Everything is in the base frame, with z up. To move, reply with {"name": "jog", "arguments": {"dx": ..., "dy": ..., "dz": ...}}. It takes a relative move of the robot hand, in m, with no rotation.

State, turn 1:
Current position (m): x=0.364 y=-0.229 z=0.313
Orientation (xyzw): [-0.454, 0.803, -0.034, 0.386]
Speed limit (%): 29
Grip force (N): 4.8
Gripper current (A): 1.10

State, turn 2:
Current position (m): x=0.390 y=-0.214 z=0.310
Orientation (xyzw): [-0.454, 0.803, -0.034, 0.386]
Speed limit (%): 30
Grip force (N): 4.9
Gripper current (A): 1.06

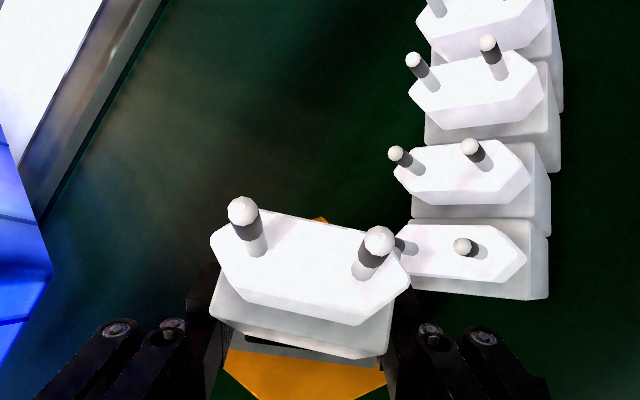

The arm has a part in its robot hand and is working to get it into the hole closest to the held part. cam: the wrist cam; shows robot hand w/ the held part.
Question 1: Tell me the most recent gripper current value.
1.06 A

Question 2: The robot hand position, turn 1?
x=0.364 y=-0.229 z=0.313
